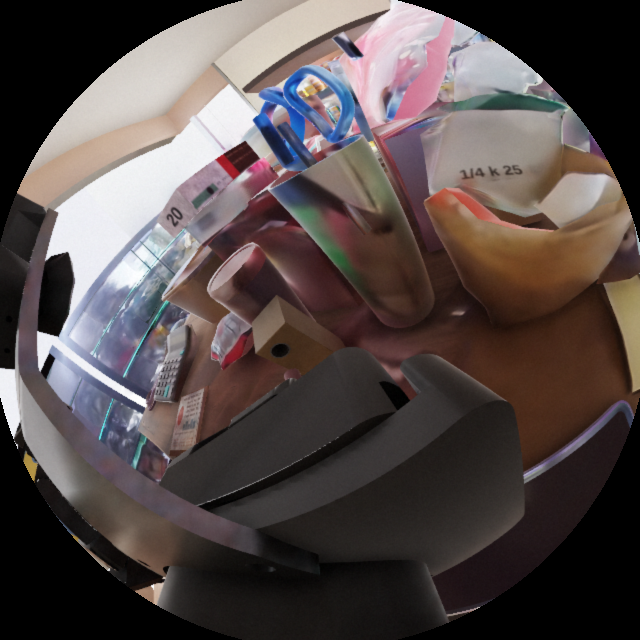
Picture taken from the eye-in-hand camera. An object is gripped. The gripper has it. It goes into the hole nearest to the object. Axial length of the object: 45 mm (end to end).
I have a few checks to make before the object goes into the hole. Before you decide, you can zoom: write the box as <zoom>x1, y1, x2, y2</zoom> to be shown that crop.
<zoom>250, 310, 350, 410</zoom>
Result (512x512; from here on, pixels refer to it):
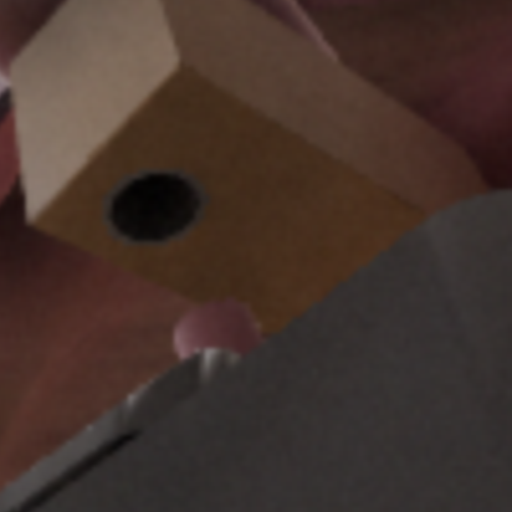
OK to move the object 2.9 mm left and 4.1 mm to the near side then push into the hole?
No. Swing the object's tail end 6° left and 4° to the near side, pivoting on its leading end. Then make that move, and guide it straight in.
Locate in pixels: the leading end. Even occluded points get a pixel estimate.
(212, 327)
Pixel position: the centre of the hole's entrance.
(154, 208)
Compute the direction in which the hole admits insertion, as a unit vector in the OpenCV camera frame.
[-0.30, -0.57, 0.77]
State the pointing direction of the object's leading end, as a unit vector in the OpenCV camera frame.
[-0.41, -0.59, 0.69]
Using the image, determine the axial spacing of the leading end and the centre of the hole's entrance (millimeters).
17.9
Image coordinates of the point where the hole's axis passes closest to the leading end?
(182, 311)
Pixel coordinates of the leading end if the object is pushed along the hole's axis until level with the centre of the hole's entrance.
(182, 225)
